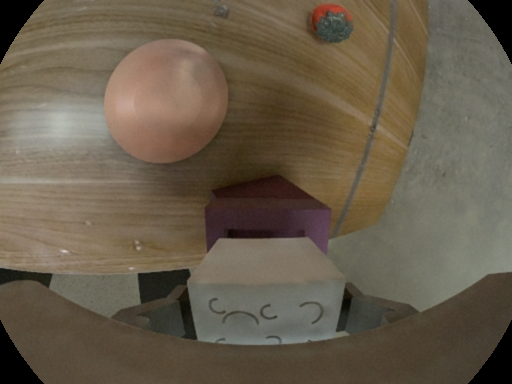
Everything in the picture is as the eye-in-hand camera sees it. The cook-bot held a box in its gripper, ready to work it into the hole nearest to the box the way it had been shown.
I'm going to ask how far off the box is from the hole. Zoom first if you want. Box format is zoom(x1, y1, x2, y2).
zoom(180, 154, 410, 384)
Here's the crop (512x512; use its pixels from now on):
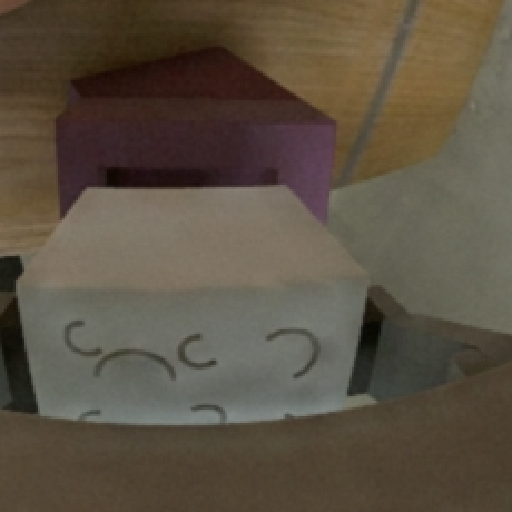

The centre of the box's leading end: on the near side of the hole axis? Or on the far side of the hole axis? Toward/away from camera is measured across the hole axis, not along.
Near side

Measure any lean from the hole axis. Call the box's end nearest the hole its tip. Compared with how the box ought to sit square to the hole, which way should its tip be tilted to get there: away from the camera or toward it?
Toward it

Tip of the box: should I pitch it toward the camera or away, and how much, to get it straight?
Toward, 5.7°

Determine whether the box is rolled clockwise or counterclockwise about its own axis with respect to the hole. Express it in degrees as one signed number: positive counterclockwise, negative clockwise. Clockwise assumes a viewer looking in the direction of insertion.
1.3
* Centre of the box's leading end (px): (186, 278)
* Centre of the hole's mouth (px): (186, 248)
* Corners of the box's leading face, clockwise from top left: (85, 186), (287, 184), (274, 348), (97, 351)
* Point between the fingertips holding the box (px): (189, 326)
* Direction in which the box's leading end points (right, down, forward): [0.02, -0.04, 1.00]
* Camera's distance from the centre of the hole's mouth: 14.5 cm
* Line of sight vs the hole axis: 29.4°
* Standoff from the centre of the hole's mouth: 24.4 mm
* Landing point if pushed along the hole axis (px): (185, 237)
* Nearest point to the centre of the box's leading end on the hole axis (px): (189, 290)
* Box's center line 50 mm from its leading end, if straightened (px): (193, 422)
